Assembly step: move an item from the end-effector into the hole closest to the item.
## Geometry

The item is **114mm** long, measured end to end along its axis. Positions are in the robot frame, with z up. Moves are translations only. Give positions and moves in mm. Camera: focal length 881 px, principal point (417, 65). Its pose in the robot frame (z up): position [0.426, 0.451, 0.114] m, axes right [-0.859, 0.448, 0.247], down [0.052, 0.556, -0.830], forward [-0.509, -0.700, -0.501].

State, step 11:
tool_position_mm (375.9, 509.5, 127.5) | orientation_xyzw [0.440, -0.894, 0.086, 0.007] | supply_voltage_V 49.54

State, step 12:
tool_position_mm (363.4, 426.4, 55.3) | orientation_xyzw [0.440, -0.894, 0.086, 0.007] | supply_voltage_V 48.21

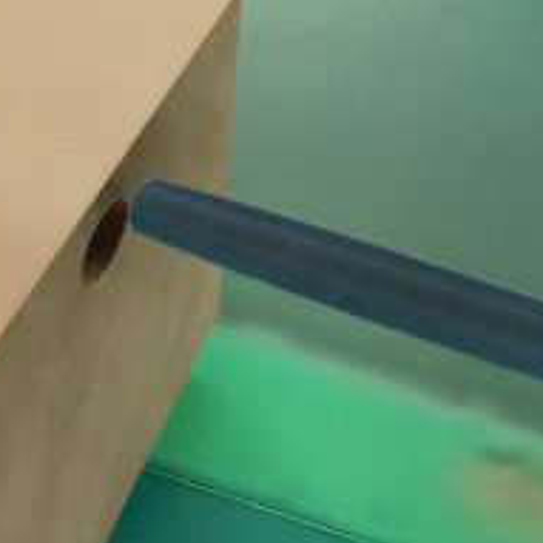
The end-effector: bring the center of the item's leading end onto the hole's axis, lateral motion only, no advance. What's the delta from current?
(-0.2, -0.3, -6.4)
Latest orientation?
[0.440, -0.894, 0.086, 0.007]
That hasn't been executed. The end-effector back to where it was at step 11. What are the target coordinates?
(375.9, 509.5, 127.5)
